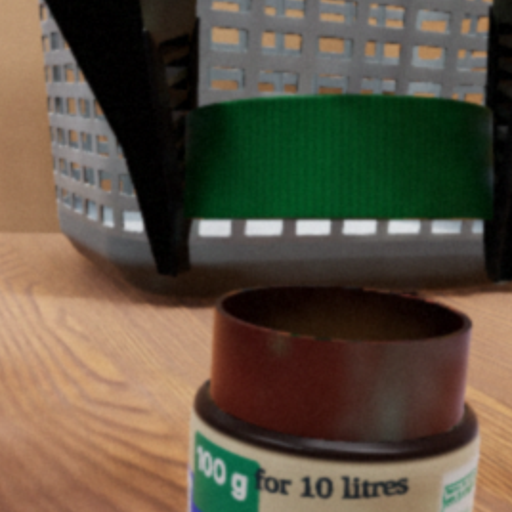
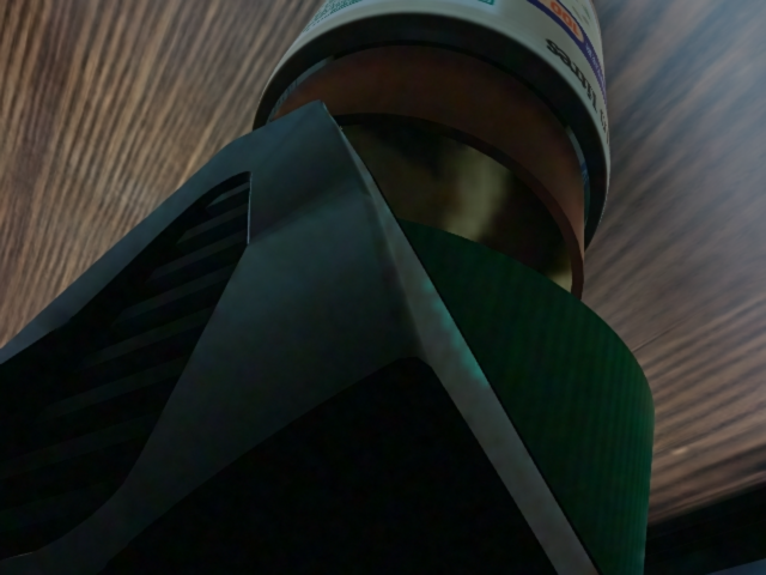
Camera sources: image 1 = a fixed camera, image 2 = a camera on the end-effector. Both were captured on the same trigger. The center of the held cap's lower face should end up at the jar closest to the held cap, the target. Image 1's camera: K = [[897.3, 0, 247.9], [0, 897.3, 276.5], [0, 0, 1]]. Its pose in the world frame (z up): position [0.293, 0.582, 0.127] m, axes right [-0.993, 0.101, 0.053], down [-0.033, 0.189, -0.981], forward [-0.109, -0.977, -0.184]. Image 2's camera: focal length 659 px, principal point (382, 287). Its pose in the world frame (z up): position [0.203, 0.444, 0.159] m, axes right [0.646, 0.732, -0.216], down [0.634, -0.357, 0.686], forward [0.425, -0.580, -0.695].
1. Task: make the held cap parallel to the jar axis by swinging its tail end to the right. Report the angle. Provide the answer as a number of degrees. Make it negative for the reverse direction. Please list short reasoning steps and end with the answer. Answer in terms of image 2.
Leading end at (393, 387)
10 mm back along its center line: (371, 452)
If it were straight, that would be at (377, 449)
The difference has a component of 4.3 px to the left
At about 7.7 px/mm, that's 4.3 / 7.7 = 0.6 mm
Its tail end leans asin(0.6 / 10) = 3° that way, so its leading end points to the right
=> 3
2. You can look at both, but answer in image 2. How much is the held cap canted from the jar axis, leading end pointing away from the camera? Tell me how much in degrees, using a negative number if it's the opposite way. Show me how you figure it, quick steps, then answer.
If it were straight, the held cap would be seen about 54° from end-on
It's seen about 61° from end-on
Its tail end leans 61 - 54 = 7° further from the camera, so its leading end points nearer to the camera
=> -7
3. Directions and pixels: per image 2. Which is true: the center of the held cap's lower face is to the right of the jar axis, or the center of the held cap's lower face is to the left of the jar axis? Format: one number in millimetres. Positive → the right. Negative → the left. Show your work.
Leading end at (393, 387), jar at (394, 276)
Gap along the axis ≈ 21.3 mm
Pushed straight on, it lands at (420, 284)
Its miss has a component of 26.5 px to the right
Scale that way ≈ 6.16 px/mm
Offset = 26.5 / 6.16 = 4.3 mm
=> 4.3
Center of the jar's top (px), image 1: (341, 310)
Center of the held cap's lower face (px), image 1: (335, 219)
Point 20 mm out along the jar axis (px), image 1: (347, 224)
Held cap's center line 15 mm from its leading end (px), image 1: (336, 151)
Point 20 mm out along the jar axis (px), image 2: (365, 372)
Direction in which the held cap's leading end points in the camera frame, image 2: [0.29, -0.75, 0.60]
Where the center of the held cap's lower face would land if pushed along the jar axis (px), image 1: (329, 312)
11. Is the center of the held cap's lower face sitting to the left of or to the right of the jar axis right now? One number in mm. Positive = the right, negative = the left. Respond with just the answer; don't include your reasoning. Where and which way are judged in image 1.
-2.7
